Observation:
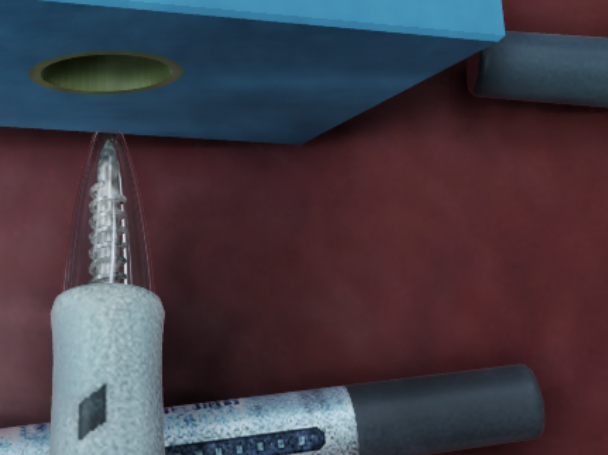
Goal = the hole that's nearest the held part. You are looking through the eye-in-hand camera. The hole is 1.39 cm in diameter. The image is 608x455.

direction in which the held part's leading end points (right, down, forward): [-0.01, -0.88, 0.48]
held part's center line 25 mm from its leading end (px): x=108, y=380
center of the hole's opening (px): x=106, y=73
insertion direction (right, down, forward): [-0.03, -0.94, 0.33]
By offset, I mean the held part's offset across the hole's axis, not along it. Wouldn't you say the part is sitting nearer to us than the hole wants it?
Yes
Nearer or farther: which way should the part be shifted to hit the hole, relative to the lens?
Farther
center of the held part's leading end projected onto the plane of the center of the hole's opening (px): x=106, y=59
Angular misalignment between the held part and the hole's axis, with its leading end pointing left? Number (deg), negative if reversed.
-1
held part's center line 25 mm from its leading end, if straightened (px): x=113, y=387
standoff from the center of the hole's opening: 8 mm
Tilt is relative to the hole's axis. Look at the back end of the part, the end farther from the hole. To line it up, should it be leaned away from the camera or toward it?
Away
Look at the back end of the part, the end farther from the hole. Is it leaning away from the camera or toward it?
Toward it
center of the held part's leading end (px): x=108, y=132
